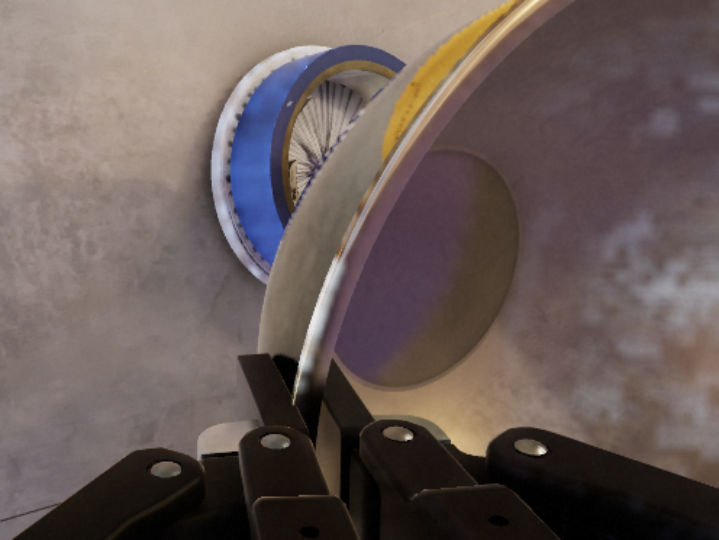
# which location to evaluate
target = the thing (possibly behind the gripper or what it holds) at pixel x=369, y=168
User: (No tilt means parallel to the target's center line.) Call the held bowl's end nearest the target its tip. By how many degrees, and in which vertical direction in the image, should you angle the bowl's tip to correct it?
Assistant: 14° down
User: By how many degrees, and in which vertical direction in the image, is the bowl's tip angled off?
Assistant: 14° up
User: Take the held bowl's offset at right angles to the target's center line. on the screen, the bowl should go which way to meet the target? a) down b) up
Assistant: b
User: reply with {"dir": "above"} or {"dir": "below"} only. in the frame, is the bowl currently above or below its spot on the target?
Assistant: {"dir": "below"}
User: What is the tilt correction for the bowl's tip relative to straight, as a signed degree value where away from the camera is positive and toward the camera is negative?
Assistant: -5°
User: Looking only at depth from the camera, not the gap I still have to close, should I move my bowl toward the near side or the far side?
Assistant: Toward the far side.
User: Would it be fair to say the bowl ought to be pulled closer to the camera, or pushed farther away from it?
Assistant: pushed
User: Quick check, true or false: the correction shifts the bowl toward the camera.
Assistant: False
